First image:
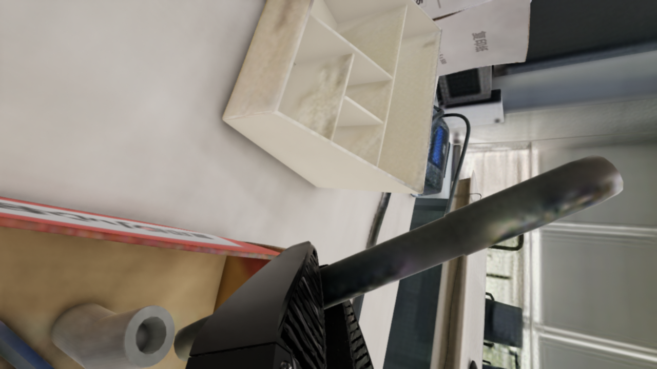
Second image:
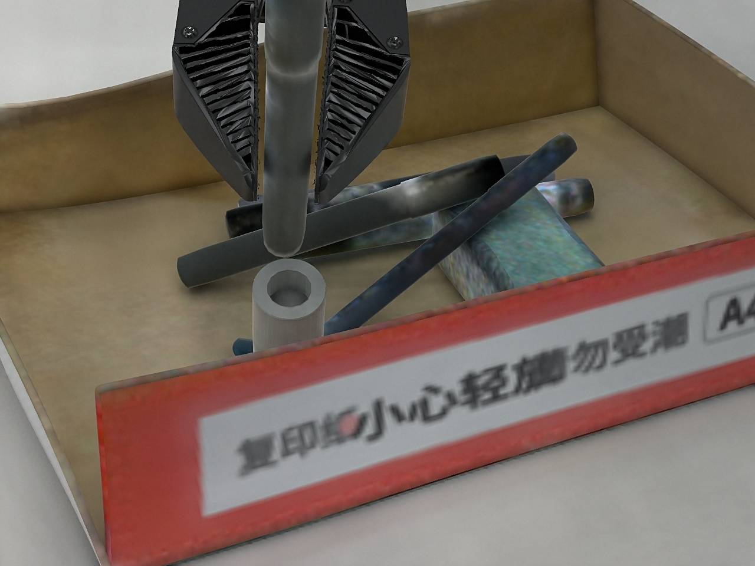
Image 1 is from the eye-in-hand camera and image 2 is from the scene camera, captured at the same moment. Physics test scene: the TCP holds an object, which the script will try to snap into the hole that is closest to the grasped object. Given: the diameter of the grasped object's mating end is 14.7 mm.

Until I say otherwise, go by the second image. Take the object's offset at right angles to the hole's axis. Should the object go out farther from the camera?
No

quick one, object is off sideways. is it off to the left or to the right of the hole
to the left

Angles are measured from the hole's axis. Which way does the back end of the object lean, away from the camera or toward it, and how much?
Toward the camera, 9.3 degrees.
